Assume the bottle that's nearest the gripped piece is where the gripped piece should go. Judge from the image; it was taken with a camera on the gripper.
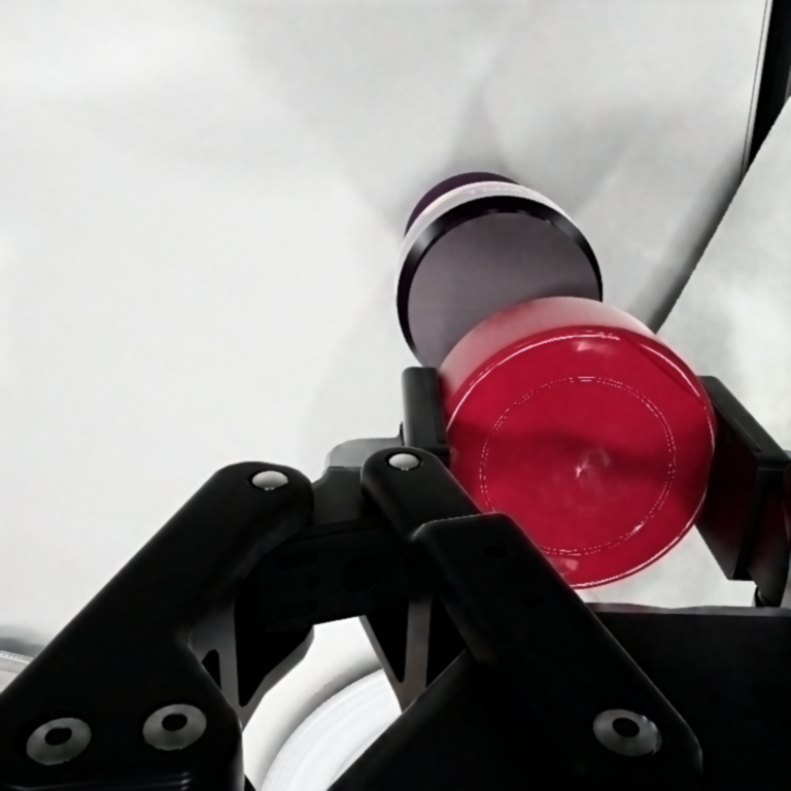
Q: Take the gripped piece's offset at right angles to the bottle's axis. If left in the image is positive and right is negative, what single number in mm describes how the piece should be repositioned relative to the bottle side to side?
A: +7.5 mm
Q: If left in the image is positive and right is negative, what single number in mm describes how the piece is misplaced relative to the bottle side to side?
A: -7.5 mm
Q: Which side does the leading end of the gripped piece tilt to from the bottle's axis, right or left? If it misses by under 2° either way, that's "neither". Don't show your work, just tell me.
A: left
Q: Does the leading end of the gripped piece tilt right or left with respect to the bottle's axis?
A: left
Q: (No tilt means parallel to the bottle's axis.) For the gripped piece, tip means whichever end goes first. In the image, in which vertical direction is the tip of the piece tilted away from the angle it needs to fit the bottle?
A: Up
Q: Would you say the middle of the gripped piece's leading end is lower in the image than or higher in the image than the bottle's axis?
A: lower
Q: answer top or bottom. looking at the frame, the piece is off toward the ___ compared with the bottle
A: bottom
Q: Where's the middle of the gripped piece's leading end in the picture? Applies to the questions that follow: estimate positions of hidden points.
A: [553, 422]
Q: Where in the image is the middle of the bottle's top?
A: [503, 310]
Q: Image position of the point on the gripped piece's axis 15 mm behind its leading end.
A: [570, 454]
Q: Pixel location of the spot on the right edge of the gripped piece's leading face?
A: [682, 421]
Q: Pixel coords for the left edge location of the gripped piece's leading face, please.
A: [424, 424]
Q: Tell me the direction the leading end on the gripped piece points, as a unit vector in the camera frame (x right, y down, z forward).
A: [-0.03, -0.35, 0.94]
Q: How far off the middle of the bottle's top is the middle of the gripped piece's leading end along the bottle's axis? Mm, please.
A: Can't tell exactly when looking along the axis: probably 14 to 34 mm. A side view would help.
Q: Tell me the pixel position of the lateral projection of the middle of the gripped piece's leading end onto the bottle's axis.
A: [517, 343]
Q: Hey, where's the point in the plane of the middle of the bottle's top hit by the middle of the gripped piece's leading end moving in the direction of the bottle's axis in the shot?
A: [534, 378]
